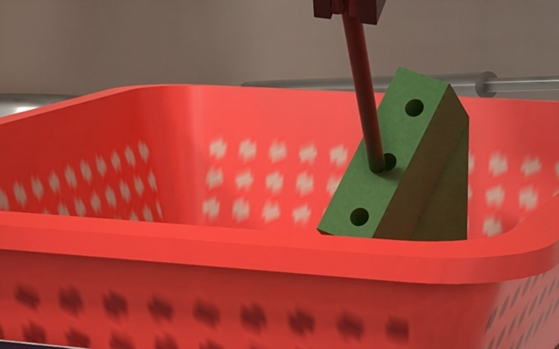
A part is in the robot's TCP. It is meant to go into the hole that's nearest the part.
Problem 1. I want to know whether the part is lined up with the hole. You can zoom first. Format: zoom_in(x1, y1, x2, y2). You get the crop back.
zoom_in(330, 110, 430, 210)
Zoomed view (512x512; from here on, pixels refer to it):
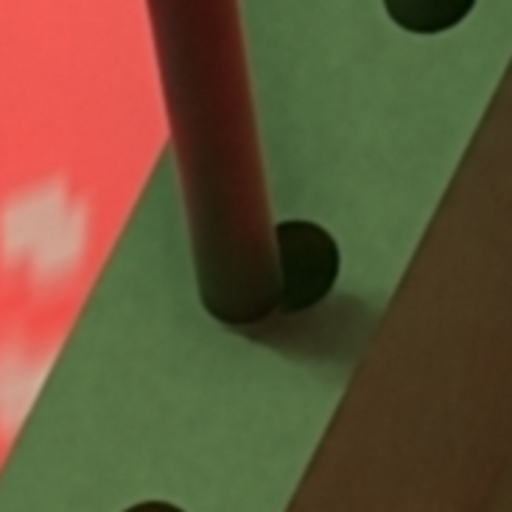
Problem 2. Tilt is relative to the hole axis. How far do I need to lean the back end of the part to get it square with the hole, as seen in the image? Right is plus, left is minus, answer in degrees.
-12°
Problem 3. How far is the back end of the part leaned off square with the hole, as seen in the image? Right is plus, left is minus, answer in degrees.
12°
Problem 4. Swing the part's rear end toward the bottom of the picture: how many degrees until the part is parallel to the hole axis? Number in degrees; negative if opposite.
+1
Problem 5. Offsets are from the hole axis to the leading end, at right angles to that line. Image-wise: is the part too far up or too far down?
Too far down
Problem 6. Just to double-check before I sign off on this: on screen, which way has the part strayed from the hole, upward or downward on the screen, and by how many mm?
Downward, 1.3 mm
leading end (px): (240, 288)
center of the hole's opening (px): (291, 266)
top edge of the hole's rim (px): (290, 220)
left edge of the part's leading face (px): (198, 290)
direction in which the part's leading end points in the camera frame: [0.12, 0.41, 0.90]
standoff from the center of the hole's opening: 0.7 mm
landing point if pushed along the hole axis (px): (243, 292)
